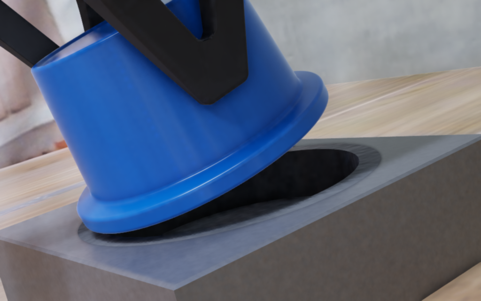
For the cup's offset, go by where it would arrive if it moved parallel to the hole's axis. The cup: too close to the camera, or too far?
Too close

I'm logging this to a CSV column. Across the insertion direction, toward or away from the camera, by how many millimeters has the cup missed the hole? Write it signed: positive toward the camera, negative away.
7

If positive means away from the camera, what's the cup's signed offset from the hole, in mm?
-7 mm

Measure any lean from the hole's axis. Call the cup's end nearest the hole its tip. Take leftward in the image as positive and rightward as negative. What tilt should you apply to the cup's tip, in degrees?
14°

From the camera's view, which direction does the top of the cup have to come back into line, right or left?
Right

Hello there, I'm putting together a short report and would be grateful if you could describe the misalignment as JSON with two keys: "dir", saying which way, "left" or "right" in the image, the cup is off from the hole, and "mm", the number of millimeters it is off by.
{"dir": "left", "mm": 4}

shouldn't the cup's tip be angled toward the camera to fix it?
yes

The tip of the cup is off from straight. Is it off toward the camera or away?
away

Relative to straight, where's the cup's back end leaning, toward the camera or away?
It's leaning toward the camera.
